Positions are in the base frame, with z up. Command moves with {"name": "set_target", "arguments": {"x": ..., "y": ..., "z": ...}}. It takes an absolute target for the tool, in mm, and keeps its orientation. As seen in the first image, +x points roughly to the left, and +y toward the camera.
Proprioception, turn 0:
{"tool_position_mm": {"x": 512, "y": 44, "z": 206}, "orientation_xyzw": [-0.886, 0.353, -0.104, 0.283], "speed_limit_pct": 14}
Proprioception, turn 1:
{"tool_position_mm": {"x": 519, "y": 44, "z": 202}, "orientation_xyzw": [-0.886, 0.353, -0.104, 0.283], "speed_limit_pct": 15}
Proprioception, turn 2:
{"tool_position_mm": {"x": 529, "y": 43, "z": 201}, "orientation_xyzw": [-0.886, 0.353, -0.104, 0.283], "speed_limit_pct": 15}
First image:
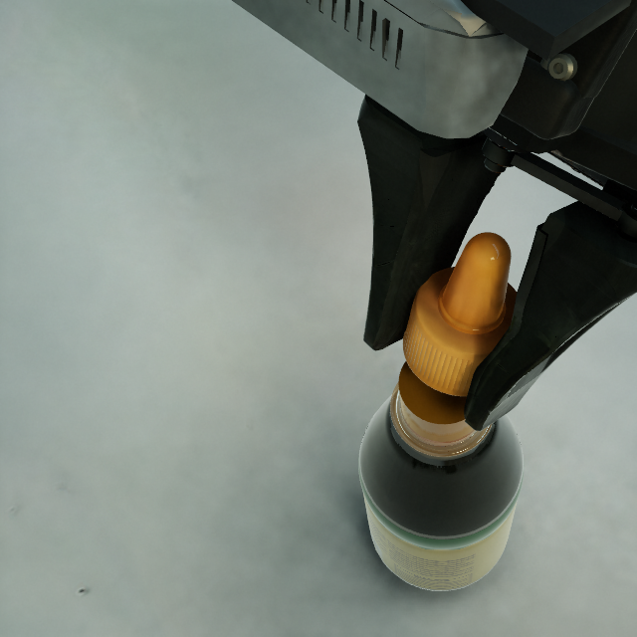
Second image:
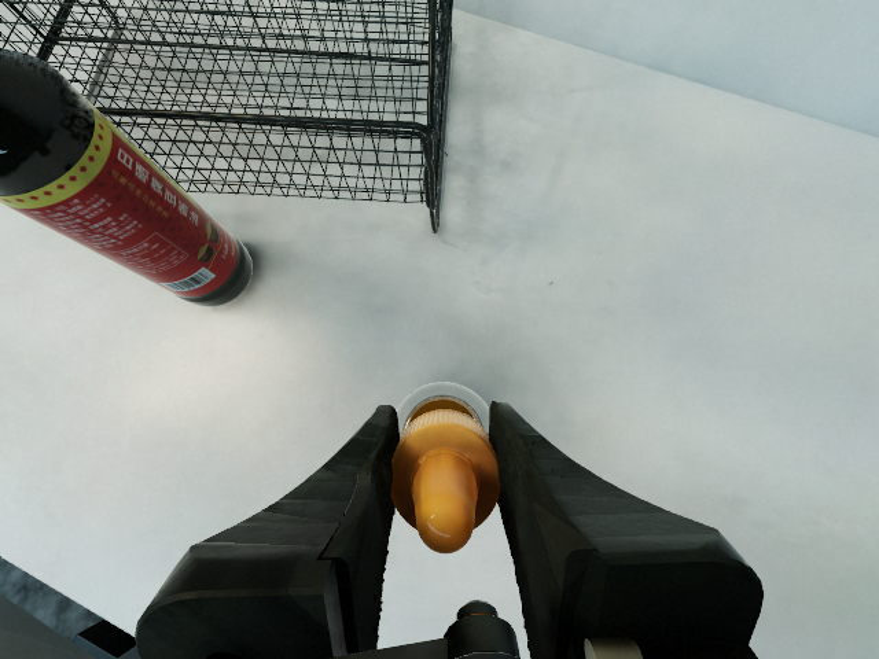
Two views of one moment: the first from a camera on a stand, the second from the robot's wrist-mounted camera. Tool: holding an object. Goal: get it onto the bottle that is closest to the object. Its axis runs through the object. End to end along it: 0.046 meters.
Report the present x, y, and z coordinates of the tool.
{"x": 529, "y": 43, "z": 201}

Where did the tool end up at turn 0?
{"x": 512, "y": 44, "z": 206}

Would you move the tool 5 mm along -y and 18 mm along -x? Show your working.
Now at {"x": 529, "y": 43, "z": 201}
Move by {"x": -18, "y": -5, "z": 0}
x: 529 - 18 = 511
y: 43 - 5 = 38
z: 201 + 0 = 201
So: {"name": "set_target", "arguments": {"x": 511, "y": 38, "z": 201}}
